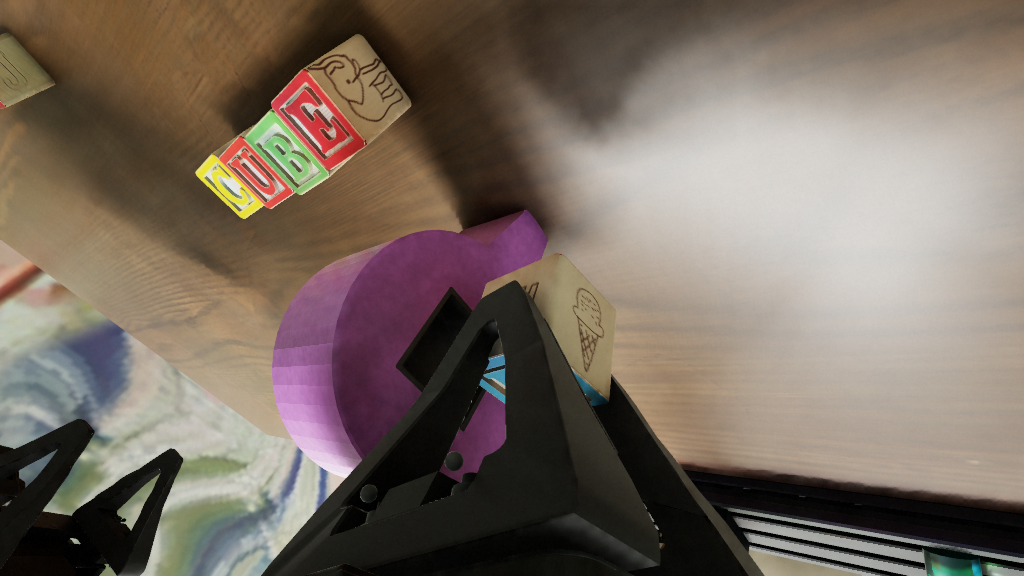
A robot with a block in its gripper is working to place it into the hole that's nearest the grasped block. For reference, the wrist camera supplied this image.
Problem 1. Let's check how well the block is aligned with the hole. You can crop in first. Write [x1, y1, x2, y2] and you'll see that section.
[320, 210, 600, 490]
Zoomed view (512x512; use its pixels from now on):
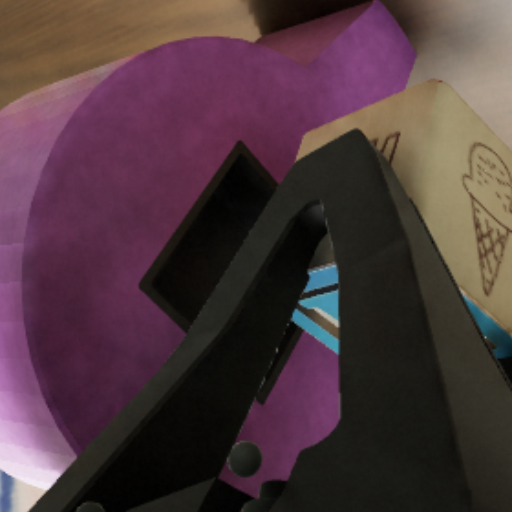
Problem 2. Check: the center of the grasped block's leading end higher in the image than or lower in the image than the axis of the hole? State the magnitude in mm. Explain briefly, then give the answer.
Leading end at (336,257), hole at (251,270)
Gap along the axis ≈ 23.2 mm
Pushed straight in, it lands at (244,263)
Its miss has a component of 7.5 px up in the image
Scale that way ≈ 5.54 px/mm
Offset = 7.5 / 5.54 = 1.4 mm
=> 1.4 mm higher
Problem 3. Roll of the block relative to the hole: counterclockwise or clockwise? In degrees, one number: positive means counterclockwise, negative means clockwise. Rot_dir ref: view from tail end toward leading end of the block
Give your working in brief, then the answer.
Across its leading end, its midline runs from (315,339) to (354,186)
Matched to the hole, that would run from (306,332) to (362,193)
So it's rolled about 8° counterclockwise
=> 8
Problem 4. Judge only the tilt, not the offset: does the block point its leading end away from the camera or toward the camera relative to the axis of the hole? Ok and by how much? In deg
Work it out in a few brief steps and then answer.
If it were straight, the block would be seen about 46° from end-on
It's seen about 50° from end-on
Its tail end leans 50 - 46 = 4° away from the camera, so its leading end points toward the camera
=> 4° toward
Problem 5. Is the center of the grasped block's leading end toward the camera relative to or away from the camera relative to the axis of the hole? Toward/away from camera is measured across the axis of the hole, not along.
toward
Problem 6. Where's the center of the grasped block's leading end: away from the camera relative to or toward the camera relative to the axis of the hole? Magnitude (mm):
1.5 mm toward
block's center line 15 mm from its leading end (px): (407,236)
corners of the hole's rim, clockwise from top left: (240,151), (334,259), (261,392), (149,284)
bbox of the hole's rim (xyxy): [149, 151, 334, 392]
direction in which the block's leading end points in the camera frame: [-0.74, 0.30, 0.60]
